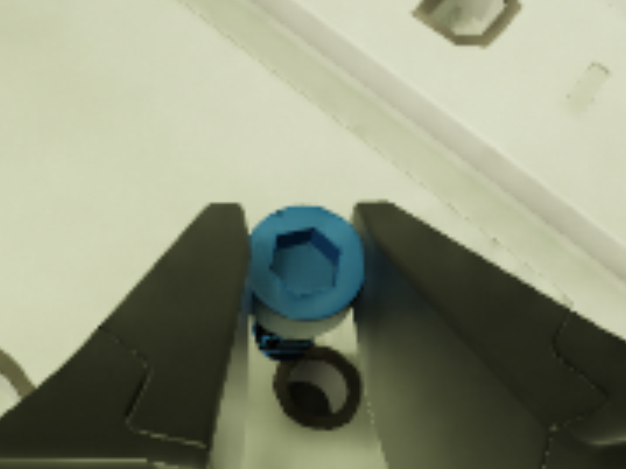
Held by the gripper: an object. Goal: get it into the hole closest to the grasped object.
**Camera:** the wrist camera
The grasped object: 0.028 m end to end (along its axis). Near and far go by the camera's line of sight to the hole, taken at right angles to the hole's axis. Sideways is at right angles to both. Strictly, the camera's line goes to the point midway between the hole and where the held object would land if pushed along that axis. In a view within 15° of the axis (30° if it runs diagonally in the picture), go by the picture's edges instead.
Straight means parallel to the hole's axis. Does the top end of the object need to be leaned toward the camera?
No

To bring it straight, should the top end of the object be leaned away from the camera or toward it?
Lean it 10 degrees away from the camera.

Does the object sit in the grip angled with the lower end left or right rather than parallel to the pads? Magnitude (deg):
0°

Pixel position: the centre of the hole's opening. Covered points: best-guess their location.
(318, 387)

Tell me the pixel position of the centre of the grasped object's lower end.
(283, 331)

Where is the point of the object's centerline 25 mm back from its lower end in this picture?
(302, 270)

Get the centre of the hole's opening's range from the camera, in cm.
14.2 cm

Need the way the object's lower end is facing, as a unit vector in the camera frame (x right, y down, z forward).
[-0.03, 0.53, 0.85]

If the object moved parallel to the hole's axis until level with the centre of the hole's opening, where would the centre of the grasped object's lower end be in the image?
(265, 364)

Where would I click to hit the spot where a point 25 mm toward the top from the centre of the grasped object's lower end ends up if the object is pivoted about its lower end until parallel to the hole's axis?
(331, 242)
